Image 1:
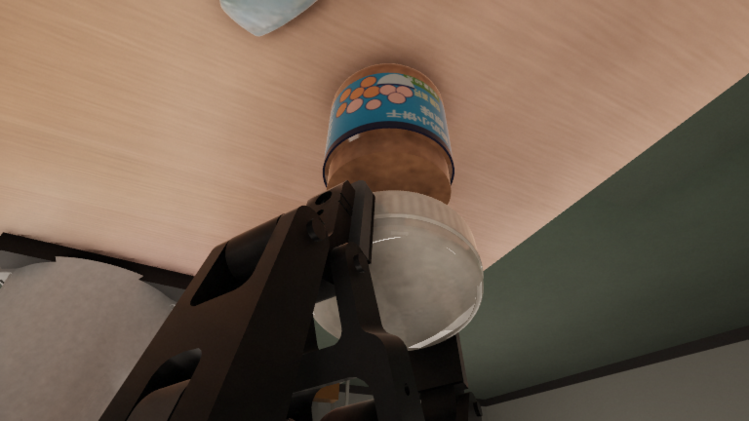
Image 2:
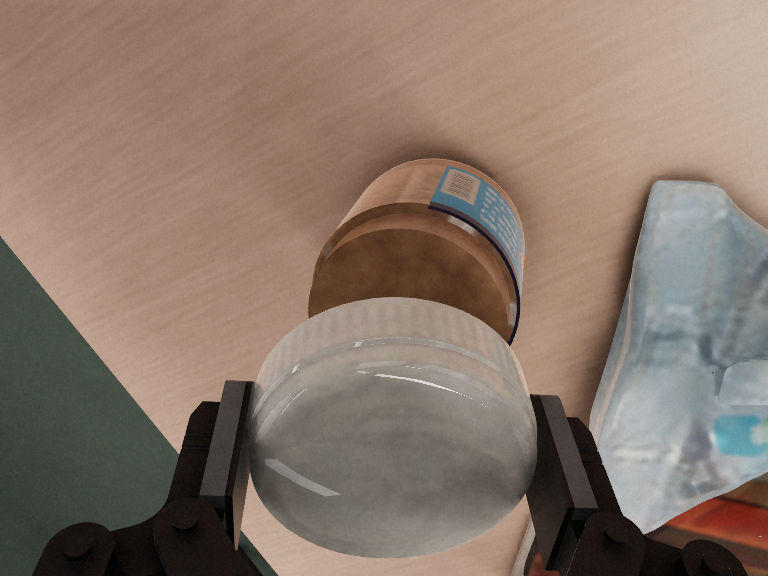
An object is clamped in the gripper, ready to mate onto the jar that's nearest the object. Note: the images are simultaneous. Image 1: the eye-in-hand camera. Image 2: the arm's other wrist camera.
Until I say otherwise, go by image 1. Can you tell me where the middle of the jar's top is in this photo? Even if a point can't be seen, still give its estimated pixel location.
(388, 197)
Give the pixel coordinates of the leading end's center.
(391, 258)
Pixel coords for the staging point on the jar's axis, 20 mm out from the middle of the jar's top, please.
(388, 230)
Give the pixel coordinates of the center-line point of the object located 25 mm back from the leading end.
(393, 305)
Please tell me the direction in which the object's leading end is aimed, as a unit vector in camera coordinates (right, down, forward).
[0.02, -0.59, 0.81]
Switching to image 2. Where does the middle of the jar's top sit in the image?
(405, 323)
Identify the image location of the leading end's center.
(390, 404)
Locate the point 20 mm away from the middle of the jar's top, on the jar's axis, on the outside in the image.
(392, 357)
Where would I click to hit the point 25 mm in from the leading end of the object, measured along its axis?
(394, 482)
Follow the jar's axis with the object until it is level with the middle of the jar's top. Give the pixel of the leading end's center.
(414, 334)
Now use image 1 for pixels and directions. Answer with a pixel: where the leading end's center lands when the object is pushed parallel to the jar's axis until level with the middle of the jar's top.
(390, 191)
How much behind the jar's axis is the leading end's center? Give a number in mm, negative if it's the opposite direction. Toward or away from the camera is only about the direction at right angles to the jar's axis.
-4
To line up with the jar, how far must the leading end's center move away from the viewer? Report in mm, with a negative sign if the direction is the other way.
4
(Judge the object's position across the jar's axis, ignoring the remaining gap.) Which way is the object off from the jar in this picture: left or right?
right
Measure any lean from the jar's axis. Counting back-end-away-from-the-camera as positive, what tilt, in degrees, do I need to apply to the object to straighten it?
16 degrees
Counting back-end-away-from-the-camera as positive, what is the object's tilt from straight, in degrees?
-16 degrees
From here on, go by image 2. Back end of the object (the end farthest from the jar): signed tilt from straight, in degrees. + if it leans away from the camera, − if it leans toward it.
5°
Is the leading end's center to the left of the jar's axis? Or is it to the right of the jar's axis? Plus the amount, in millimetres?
right, 4 mm
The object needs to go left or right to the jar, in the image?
Left
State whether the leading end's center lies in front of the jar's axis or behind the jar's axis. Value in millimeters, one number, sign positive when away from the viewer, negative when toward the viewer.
2
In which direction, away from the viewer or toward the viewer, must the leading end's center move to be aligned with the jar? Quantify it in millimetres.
toward, 2 mm
